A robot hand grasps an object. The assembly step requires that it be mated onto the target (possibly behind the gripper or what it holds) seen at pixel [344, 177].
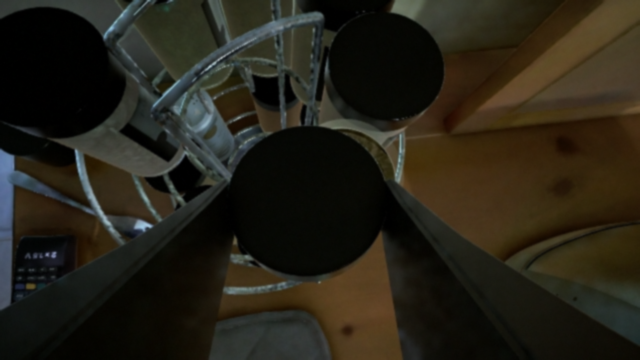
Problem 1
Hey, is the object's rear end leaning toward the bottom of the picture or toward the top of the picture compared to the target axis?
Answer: up

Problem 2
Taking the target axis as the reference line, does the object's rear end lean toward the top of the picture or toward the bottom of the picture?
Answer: up

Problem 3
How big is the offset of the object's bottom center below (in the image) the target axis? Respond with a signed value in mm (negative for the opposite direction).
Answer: 12.9

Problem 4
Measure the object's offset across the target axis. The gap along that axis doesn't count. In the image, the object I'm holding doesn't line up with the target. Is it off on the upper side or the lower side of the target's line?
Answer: lower
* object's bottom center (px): (308, 207)
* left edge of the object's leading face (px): (236, 208)
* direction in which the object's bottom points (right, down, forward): [0.00, 0.41, 0.91]

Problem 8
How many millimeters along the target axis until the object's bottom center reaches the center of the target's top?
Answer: Can't tell exactly from nearly end-on: roughly 7 to 20 mm. A side view would settle it.
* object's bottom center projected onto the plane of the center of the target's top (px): (306, 212)
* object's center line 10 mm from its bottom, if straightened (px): (310, 203)
